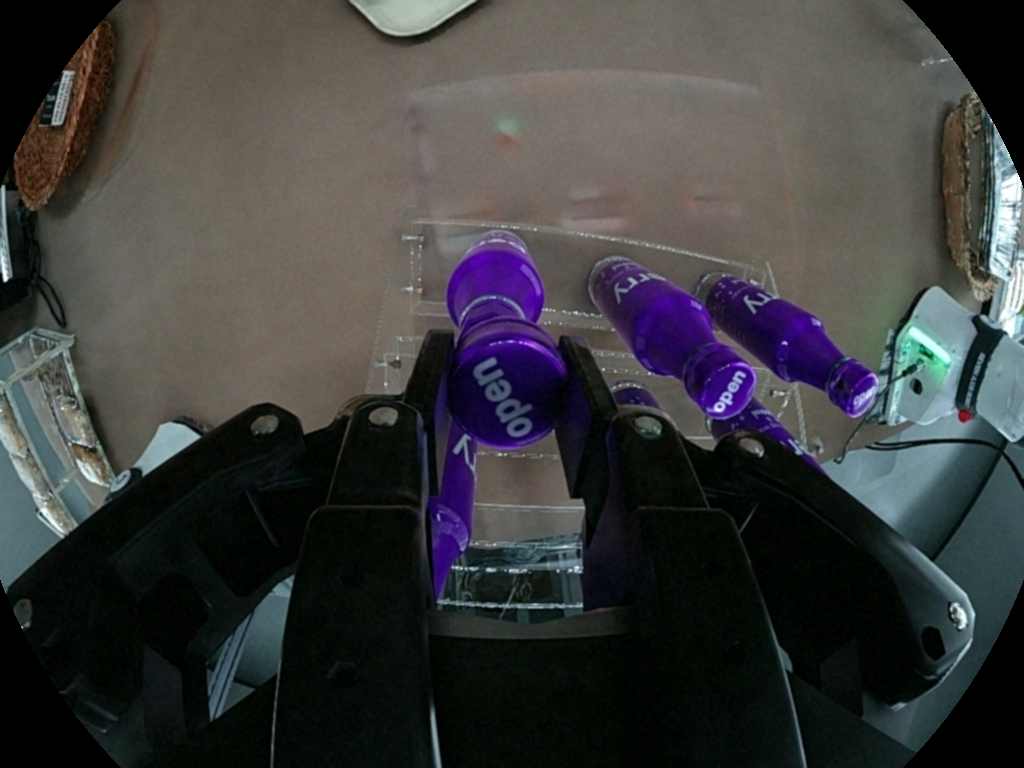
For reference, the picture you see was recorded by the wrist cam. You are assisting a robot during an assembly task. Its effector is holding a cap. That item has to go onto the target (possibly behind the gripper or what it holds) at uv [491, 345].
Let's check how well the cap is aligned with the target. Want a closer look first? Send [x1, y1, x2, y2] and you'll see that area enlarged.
[400, 270, 610, 480]
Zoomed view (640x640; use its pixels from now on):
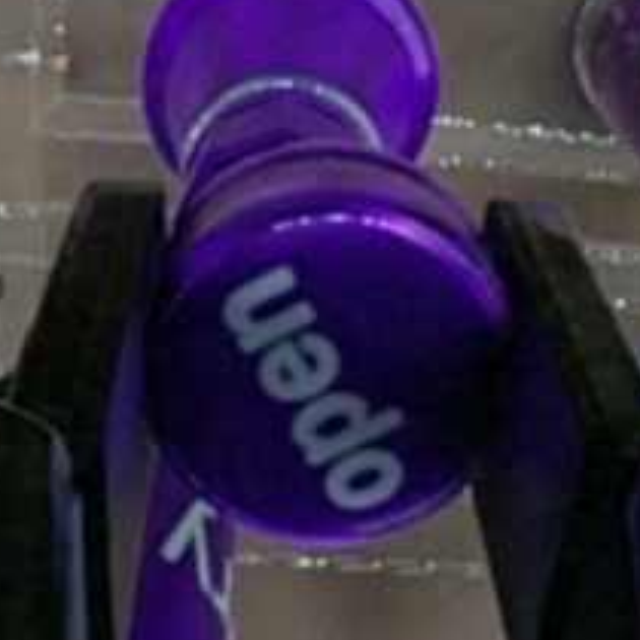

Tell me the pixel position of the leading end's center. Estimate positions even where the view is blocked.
(324, 308)

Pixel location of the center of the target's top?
(278, 229)

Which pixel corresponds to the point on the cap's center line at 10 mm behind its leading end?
(328, 350)

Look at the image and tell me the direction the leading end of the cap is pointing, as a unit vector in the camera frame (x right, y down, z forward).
[-0.04, -0.36, 0.93]

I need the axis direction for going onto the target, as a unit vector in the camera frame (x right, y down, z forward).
[-0.02, -0.47, 0.88]

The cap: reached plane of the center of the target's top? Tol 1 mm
no

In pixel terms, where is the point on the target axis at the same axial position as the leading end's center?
(268, 368)

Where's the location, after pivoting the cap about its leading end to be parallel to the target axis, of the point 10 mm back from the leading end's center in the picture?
(325, 364)

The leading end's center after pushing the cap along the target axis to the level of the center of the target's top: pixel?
(322, 180)

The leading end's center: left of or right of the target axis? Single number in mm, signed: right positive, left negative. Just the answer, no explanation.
4.7

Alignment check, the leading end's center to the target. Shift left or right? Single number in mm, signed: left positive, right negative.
4.7

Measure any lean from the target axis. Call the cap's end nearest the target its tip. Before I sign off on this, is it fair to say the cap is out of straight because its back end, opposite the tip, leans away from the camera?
No

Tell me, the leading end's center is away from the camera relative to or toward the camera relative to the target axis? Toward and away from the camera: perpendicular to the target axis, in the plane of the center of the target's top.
toward

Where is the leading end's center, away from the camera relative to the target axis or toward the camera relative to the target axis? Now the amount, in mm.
toward, 6.1 mm
